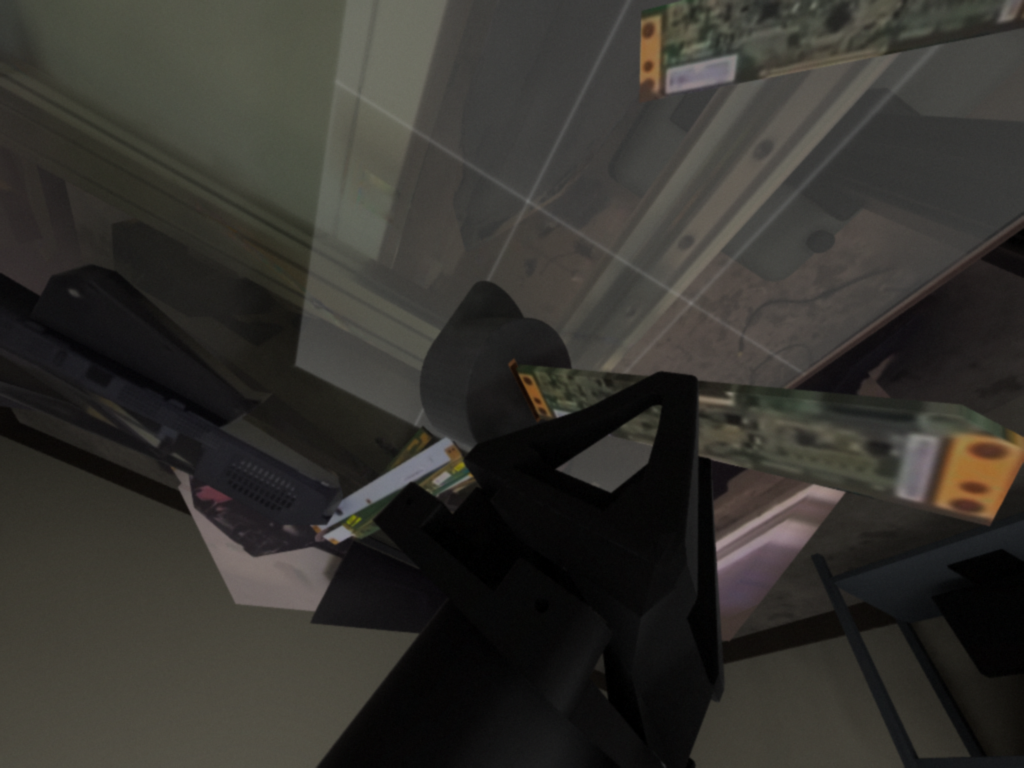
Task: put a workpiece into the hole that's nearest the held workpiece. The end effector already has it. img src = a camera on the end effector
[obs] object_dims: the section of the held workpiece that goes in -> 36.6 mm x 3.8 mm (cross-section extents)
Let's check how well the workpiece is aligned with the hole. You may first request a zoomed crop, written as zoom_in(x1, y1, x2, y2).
zoom_in(430, 220, 800, 590)
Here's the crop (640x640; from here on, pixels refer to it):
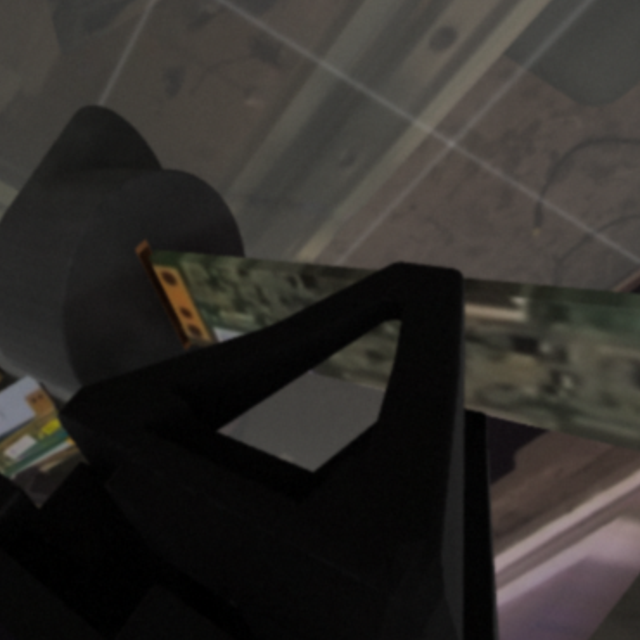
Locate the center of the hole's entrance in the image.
[166, 297]
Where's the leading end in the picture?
[173, 298]
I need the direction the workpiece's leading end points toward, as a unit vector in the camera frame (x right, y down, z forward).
[-0.70, -0.11, 0.71]
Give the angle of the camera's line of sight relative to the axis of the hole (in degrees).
45°
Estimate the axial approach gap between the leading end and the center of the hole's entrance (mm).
1 mm
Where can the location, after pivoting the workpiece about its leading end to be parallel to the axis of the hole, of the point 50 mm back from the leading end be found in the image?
[310, 328]
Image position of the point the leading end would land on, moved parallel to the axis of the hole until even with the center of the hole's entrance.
[170, 298]
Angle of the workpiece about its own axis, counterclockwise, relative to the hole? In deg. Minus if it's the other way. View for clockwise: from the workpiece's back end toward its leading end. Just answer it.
1
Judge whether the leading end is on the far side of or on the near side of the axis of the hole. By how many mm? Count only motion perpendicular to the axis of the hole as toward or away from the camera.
far side, 2 mm
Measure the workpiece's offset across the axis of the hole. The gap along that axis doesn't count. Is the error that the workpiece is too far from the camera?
Yes
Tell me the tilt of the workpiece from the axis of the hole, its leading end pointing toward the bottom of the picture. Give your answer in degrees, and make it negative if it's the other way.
2
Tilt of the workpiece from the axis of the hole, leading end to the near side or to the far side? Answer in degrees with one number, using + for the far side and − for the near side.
-2
